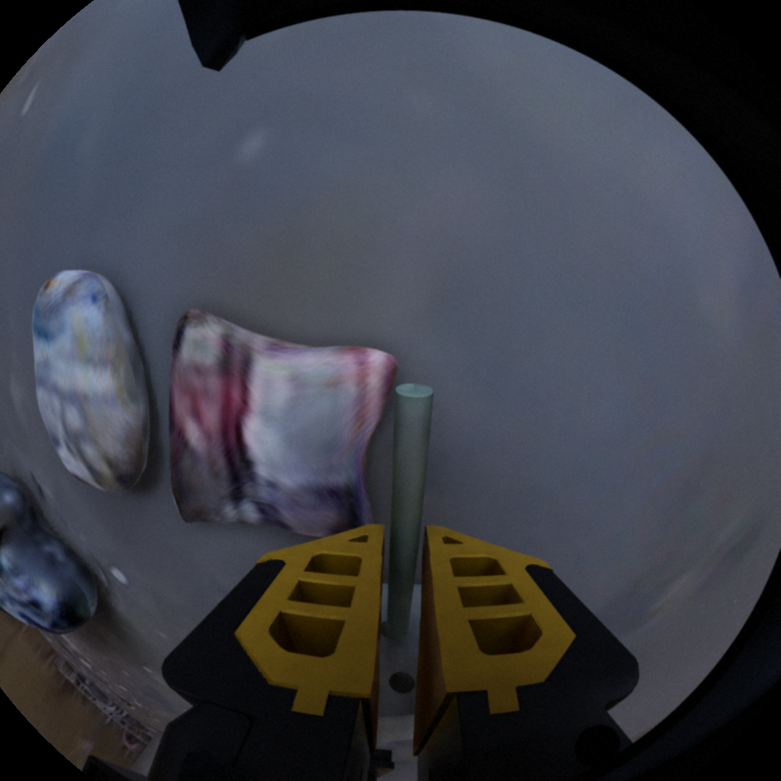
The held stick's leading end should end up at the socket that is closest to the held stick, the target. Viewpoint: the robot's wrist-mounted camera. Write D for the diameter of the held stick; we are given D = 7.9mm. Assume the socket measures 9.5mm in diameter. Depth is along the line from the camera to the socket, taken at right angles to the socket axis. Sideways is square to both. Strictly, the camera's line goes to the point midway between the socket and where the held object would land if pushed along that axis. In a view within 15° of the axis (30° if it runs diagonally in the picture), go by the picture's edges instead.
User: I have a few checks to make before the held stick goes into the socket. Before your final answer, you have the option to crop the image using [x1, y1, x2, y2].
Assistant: [330, 570, 430, 670]
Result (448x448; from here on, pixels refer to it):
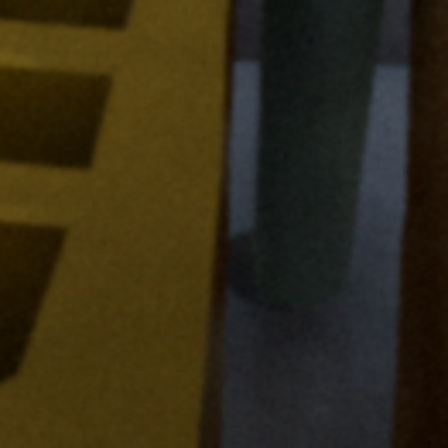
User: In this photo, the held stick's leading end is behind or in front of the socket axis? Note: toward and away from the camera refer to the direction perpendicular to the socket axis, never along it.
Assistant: in front
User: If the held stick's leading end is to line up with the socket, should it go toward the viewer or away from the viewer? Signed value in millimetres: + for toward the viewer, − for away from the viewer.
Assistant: -5.6
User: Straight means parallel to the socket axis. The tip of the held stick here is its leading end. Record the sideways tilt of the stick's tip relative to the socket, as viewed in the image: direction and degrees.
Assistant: Right, 10°
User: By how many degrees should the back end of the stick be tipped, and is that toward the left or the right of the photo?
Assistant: 10°, toward the right.
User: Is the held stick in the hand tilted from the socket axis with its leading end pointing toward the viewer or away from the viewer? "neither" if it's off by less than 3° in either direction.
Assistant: away
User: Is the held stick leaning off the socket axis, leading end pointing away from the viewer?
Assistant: yes
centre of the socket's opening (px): (270, 269)
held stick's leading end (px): (300, 269)
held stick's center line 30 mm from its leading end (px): (316, 77)
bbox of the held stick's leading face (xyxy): [252, 231, 348, 308]
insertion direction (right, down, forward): [-0.26, 0.93, 0.27]
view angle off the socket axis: 36°
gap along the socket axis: 9.6 mm
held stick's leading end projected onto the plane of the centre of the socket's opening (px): (270, 322)
